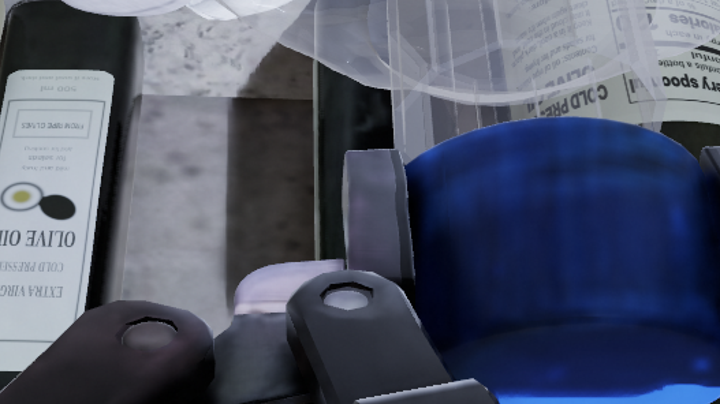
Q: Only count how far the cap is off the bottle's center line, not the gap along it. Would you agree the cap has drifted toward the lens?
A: No
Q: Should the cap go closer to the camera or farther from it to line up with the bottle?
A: Closer
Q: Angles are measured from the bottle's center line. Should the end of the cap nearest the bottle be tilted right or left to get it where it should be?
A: left
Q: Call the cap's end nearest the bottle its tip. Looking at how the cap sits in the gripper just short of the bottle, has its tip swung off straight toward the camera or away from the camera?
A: Its tip has swung 6.5° toward the camera.
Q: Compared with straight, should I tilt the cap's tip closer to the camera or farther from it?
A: Farther from the camera.
